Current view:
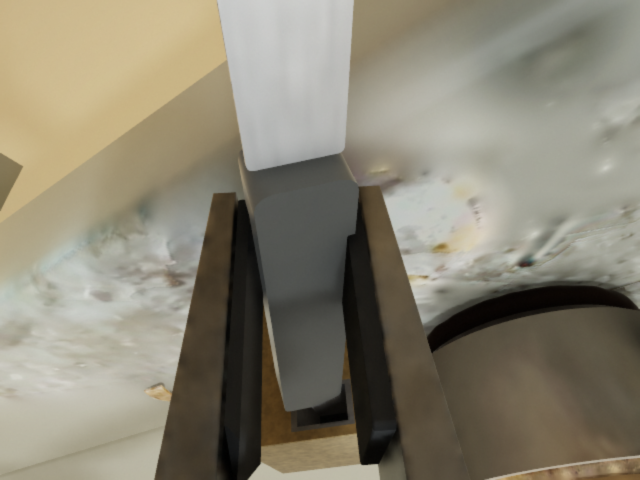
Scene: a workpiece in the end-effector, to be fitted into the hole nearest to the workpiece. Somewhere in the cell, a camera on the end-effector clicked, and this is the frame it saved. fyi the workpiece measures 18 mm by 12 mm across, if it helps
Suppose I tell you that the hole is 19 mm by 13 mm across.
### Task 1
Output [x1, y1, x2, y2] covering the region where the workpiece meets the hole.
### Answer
[170, 200, 410, 440]
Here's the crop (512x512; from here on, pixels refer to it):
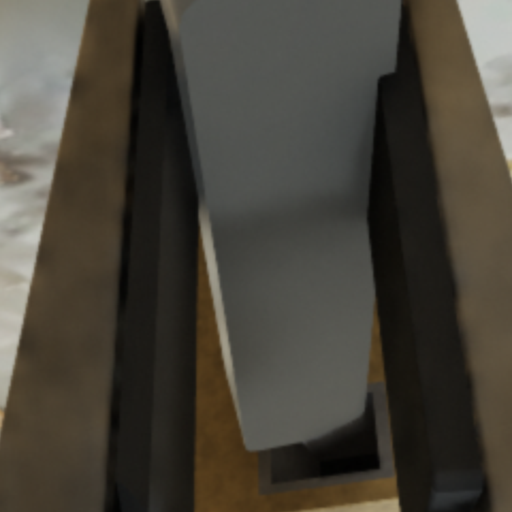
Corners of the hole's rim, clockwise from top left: [269, 407], [372, 391], [380, 468], [271, 484]
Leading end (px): [294, 402]

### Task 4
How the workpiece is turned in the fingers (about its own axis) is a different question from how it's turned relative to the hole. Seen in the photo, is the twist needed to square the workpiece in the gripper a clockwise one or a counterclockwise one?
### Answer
It's a clockwise twist.

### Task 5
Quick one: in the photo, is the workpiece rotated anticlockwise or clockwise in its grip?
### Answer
It's rotated anticlockwise in its grip.
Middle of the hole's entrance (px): [322, 437]
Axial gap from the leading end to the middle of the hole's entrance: 23.3 mm
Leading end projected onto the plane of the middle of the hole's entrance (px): [332, 445]
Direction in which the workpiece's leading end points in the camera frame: [0.00, 0.62, 0.79]

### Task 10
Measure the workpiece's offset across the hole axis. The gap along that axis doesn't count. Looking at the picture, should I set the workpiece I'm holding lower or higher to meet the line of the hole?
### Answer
higher

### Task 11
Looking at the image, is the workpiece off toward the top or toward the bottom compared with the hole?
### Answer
It's off toward the bottom of the image.
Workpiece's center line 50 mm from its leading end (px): [286, 244]

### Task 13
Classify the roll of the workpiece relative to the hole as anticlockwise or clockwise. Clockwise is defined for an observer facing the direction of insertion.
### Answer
Anticlockwise

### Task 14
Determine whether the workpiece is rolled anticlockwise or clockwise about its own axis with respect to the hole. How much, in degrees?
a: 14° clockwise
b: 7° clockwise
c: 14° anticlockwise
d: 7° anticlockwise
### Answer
c

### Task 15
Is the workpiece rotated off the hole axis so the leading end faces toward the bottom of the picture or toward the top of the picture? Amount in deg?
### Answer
Down, 1°
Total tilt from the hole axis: 15°
